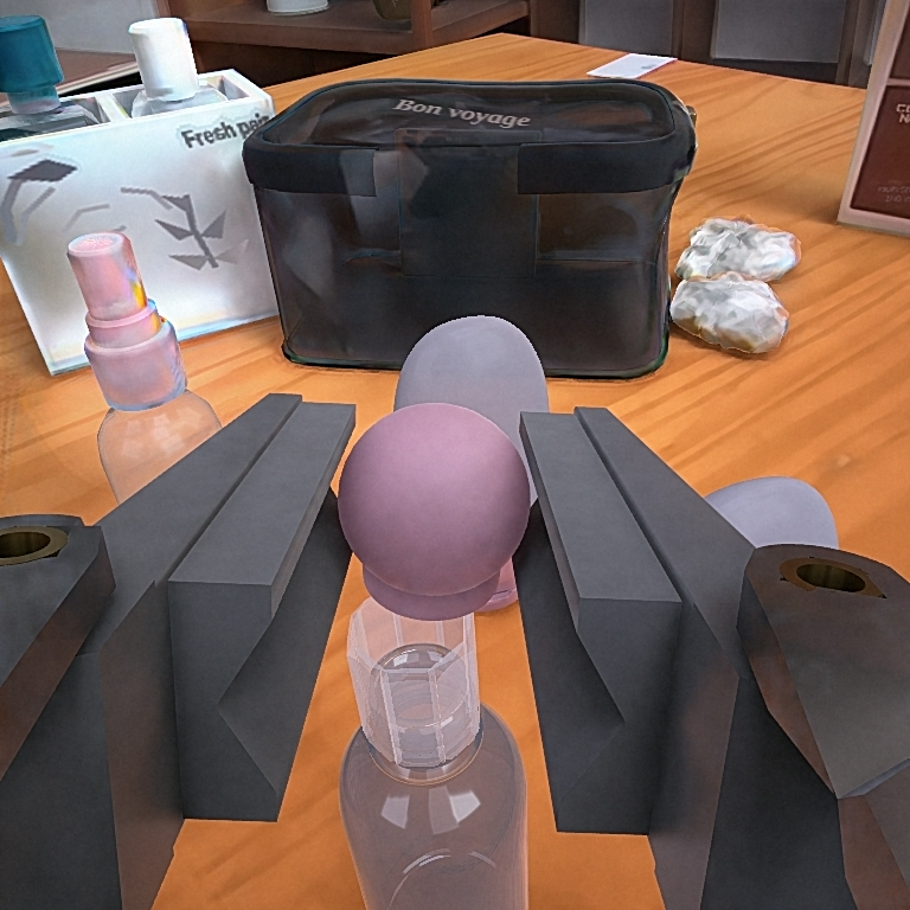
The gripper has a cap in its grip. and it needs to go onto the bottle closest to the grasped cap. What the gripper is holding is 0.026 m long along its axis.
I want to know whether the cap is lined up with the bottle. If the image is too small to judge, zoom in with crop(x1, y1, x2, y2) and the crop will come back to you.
crop(190, 350, 640, 800)
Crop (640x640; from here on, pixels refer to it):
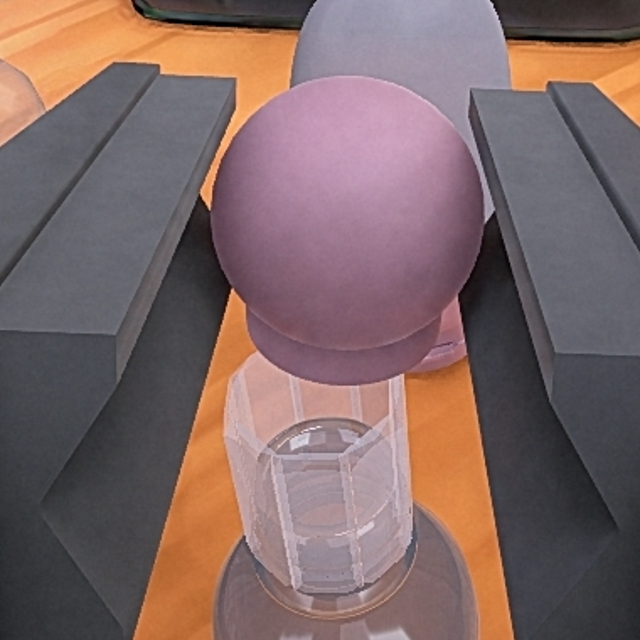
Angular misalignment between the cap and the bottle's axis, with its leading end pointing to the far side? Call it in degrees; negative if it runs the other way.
-3.4
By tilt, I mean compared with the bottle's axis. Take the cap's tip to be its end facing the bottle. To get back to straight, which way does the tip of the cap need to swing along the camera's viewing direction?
Away from the camera
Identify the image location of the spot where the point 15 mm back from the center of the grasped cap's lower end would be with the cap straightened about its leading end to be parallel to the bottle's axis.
[330, 202]
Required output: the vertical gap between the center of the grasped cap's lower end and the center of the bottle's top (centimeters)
0.49
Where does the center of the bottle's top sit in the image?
[313, 392]
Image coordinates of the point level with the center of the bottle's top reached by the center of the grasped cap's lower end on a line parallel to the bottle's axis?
[347, 352]
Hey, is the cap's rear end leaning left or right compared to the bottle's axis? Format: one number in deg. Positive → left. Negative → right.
-6.7
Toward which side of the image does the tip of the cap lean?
Left
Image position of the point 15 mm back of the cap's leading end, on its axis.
[348, 194]
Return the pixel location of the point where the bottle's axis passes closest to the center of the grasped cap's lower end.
[308, 357]
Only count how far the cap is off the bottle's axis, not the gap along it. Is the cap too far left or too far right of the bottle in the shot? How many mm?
Right, 3.8 mm
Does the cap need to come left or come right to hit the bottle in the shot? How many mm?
Left, 3.8 mm
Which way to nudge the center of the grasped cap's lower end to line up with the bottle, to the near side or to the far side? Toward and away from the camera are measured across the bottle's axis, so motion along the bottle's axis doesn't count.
near side
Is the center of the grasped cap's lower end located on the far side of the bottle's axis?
yes
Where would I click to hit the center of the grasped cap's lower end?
[343, 318]
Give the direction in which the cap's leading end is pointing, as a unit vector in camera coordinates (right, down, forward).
[-0.05, 0.84, 0.54]
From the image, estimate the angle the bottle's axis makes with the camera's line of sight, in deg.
41.5
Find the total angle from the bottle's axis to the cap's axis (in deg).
7.5
